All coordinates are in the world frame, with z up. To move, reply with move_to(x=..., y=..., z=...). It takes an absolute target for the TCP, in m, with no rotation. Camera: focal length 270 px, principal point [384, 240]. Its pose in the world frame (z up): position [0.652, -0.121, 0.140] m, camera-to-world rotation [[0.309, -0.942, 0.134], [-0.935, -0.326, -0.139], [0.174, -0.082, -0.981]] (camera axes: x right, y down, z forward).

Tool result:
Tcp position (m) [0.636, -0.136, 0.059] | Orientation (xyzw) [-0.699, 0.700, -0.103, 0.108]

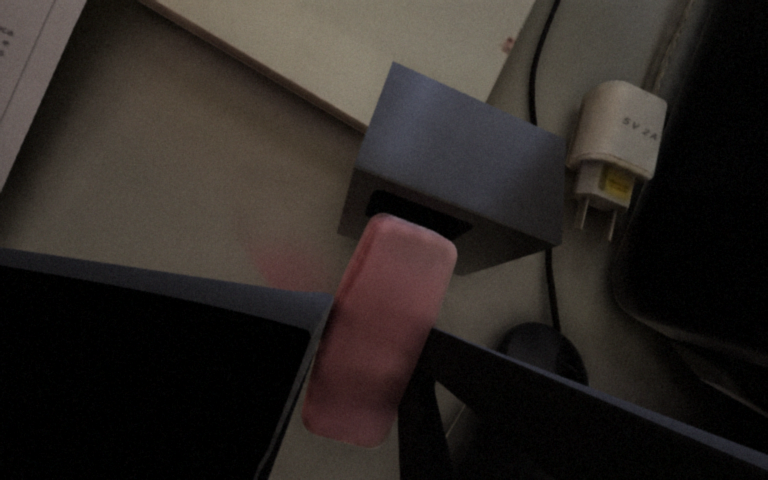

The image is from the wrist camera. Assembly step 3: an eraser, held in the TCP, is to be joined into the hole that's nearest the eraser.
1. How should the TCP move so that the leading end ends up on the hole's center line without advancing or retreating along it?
move_to(x=0.634, y=-0.137, z=0.052)
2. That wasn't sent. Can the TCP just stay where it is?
move_to(x=0.636, y=-0.136, z=0.059)
